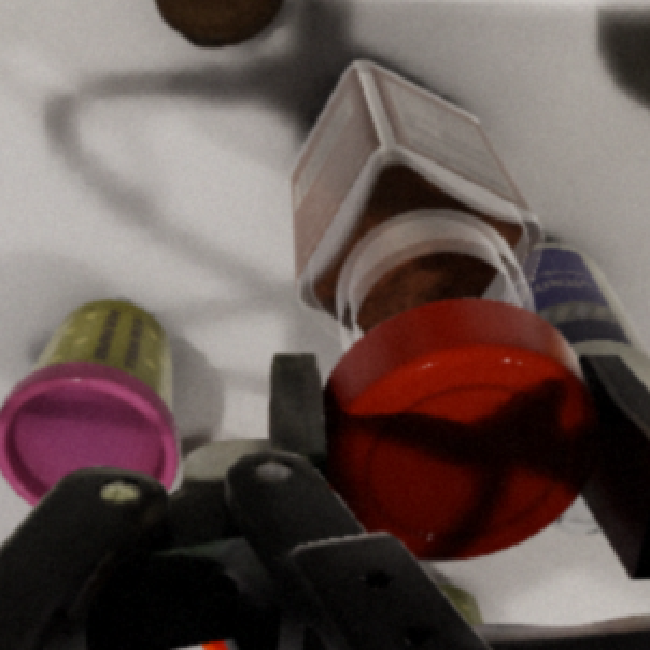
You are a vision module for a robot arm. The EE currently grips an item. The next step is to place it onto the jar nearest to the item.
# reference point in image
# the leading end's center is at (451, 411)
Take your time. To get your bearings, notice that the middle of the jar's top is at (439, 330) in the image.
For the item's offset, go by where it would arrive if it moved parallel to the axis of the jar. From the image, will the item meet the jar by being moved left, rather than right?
No
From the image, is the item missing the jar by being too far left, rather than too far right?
Yes
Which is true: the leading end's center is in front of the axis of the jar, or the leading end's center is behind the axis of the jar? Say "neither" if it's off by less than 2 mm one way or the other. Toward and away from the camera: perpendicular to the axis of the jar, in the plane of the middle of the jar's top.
in front
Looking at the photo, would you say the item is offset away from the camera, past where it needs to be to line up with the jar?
No
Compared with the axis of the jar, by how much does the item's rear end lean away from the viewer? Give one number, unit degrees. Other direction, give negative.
+4
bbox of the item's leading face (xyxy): [317, 297, 581, 509]
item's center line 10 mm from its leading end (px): (461, 450)
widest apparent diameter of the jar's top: 197 px
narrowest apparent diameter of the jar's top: 169 px
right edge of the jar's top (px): (534, 301)
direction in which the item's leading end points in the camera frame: [0.02, -0.44, 0.90]
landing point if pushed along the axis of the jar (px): (426, 318)
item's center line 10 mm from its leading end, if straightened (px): (461, 447)
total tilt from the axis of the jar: 4 degrees
